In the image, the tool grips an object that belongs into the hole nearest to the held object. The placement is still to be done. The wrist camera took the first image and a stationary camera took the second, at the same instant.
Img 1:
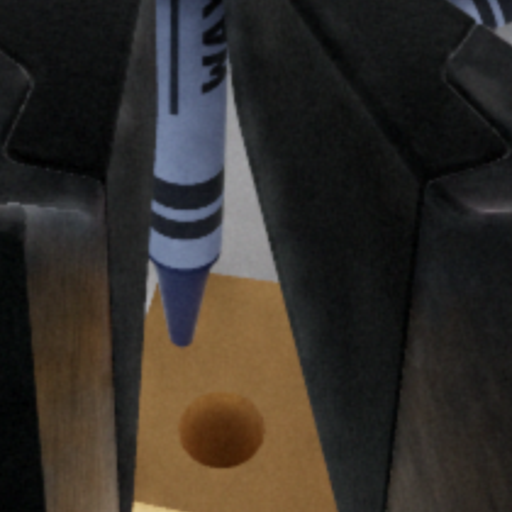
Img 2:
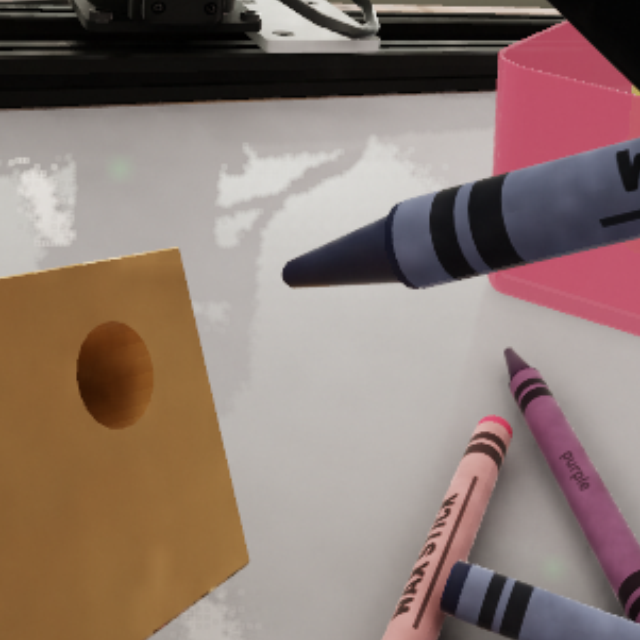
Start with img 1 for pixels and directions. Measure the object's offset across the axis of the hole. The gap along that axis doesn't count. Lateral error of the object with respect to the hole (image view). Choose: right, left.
Left

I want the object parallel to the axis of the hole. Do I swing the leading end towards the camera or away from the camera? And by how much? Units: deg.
Away, 0.5°

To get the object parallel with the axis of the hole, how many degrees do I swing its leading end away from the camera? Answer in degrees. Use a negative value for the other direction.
+0.5

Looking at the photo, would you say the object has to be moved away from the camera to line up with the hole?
Yes

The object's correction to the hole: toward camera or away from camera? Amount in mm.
Away from camera, 3.3 mm.

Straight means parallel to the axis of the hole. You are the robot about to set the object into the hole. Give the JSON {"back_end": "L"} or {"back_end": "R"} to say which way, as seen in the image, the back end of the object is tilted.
{"back_end": "R"}
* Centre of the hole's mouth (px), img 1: [221, 428]
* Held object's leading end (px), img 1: [181, 340]
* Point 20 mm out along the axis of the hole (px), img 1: [202, 306]
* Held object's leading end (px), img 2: [287, 275]
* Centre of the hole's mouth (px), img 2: [116, 374]
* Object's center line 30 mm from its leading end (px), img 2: [570, 204]
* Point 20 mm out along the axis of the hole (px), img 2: [299, 318]
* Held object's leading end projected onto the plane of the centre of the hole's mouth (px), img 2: [118, 328]
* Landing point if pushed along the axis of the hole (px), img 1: [200, 457]

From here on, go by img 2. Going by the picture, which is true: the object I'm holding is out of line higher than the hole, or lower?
higher
